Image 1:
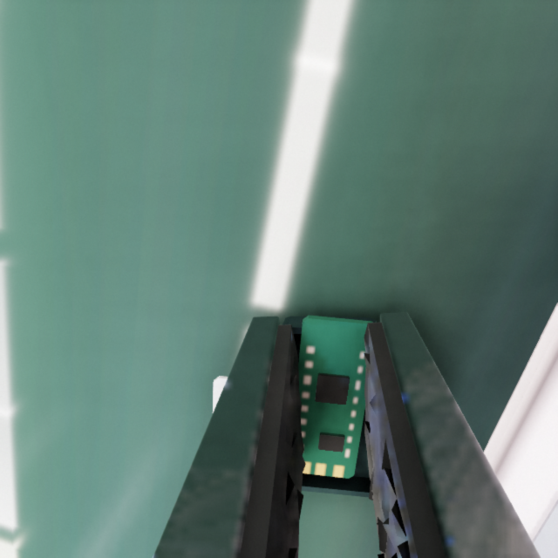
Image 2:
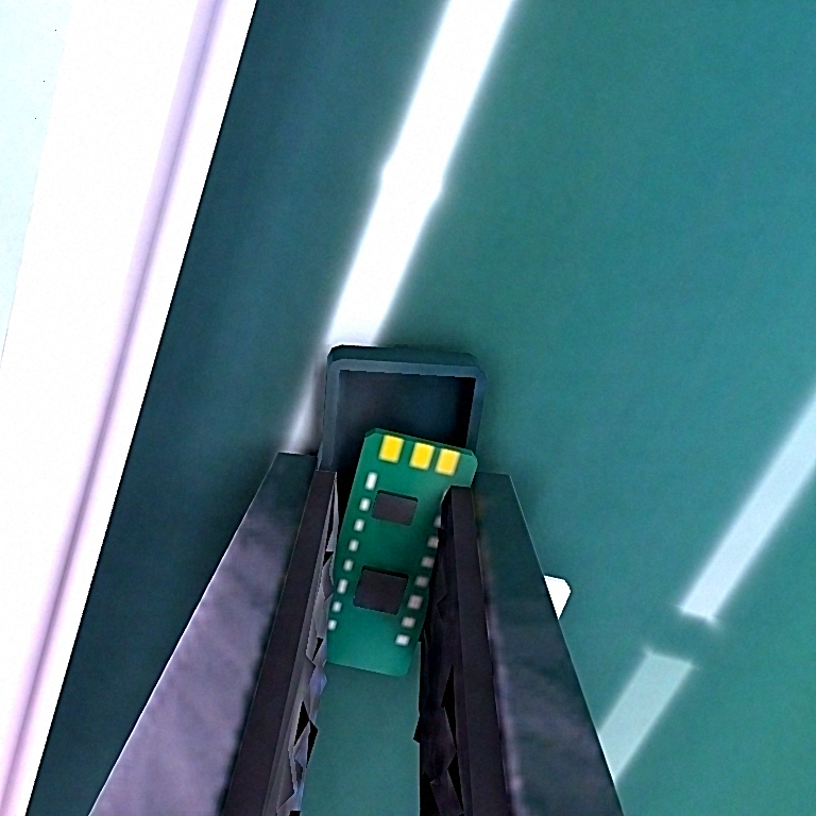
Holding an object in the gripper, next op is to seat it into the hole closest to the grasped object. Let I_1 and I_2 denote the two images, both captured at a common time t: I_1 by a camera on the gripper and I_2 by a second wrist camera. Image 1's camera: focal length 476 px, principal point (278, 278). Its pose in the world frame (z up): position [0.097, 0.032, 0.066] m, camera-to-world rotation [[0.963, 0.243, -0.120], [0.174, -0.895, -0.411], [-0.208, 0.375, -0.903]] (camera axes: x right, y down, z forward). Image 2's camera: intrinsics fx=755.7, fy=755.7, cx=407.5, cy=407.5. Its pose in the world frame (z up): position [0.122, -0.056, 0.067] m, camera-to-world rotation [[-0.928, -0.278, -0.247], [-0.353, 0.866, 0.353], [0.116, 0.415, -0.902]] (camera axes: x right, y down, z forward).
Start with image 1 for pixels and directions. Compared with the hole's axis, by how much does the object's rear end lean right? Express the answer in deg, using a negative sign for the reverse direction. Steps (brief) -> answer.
Leading end at (329, 399)
10 mm back along its center line: (331, 441)
If it were straight, that would be at (321, 442)
The difference has a component of 9.3 px right
At about 7.27 px/mm, that's 9.3 / 7.27 = 1.3 mm
Its rear end leans asin(1.3 / 10) = 7° that way, so its leading end points left
So: 7
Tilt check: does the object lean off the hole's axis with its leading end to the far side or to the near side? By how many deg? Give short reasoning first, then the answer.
Leading end at (329, 399)
10 mm back along its center line: (331, 441)
If it were straight, that would be at (321, 442)
The difference has a component of 2.5 px to the near side
At about 5.64 px/mm, that's 2.5 / 5.64 = 0.4 mm
Its rear end leans asin(0.4 / 10) = 2° that way, so its leading end points to the far side
So: far side, 2°
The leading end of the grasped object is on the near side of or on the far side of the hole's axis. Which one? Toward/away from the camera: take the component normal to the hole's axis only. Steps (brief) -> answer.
Image 1: leading end at (329, 399), hole at (330, 417)
Image 2: leading end at (388, 557), hole at (392, 513)
Let g be the gap along the axis, d the offset away from image 1's camera, and s the offset to the right in image 1
s ≈ -0.7 mm
In image 1 it looks -2.7 mm out along the axis: 0.62 g + 0.78 d + 0.01 s = -2.7
In image 2 it looks 4.4 mm out along the axis: 0.54 g - 0.76 d - 0.35 s = 4.4
Solving: g = 1.3 mm, d = -4.5 mm
So: near side
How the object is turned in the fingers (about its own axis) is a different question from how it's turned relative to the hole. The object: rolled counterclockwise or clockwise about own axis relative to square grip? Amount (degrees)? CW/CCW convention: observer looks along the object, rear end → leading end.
clockwise, 8°
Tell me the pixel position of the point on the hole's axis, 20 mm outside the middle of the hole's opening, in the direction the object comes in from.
(313, 517)
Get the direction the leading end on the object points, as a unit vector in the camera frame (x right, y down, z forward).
[0.08, -0.35, 0.93]
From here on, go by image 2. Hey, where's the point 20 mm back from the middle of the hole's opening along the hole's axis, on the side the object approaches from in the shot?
(417, 651)
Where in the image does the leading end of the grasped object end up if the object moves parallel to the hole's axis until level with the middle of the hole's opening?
(386, 550)
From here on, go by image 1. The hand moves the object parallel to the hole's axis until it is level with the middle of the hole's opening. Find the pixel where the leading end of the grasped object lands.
(330, 394)
